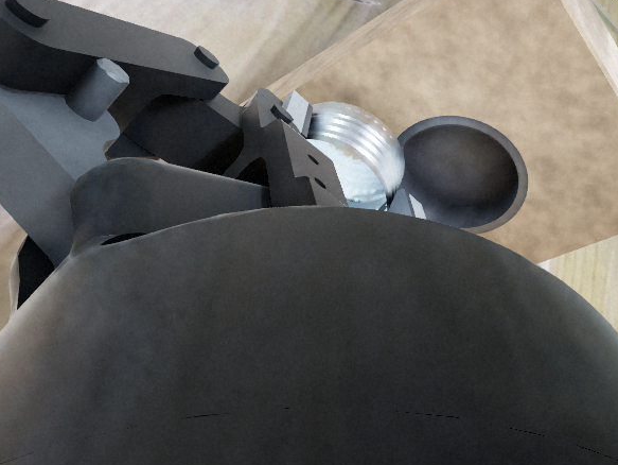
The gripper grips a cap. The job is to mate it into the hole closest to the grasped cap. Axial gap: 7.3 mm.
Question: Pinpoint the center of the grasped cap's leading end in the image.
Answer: (346, 153)
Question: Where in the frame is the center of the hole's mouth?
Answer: (455, 178)
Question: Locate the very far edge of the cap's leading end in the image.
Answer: (332, 194)
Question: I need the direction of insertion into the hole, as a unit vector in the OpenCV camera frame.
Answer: [0.22, -0.57, 0.79]
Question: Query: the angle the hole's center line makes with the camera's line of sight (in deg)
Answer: 36 degrees
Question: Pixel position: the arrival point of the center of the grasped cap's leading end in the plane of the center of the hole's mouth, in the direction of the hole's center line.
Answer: (353, 139)
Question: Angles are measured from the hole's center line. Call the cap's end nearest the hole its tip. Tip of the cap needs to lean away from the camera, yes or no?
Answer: Yes
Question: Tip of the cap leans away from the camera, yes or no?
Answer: No
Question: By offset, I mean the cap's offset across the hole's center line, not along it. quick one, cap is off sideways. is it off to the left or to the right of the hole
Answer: to the left
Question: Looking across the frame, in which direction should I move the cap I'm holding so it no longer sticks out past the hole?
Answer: To the right.
